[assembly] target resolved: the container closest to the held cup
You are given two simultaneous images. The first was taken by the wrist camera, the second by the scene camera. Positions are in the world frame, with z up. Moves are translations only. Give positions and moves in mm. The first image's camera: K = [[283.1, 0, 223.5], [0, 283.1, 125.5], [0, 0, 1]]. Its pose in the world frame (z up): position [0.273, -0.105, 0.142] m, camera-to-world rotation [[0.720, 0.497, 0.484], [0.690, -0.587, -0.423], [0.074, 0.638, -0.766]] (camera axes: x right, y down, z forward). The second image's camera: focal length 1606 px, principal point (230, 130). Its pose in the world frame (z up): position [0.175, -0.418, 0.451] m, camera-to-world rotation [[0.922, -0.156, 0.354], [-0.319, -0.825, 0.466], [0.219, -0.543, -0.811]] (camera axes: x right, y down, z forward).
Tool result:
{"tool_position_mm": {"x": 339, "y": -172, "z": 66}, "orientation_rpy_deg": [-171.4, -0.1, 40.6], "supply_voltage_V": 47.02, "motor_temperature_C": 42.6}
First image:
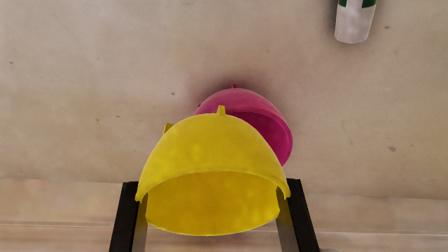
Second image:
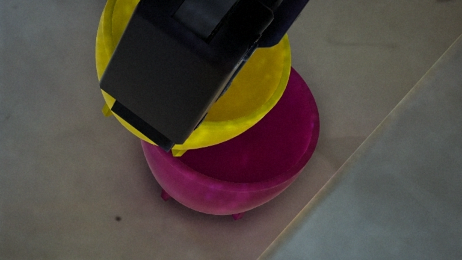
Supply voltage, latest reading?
47.02 V
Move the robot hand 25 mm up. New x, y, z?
{"x": 339, "y": -172, "z": 91}
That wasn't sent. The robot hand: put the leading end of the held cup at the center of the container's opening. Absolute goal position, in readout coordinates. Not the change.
{"x": 363, "y": -176, "z": 56}
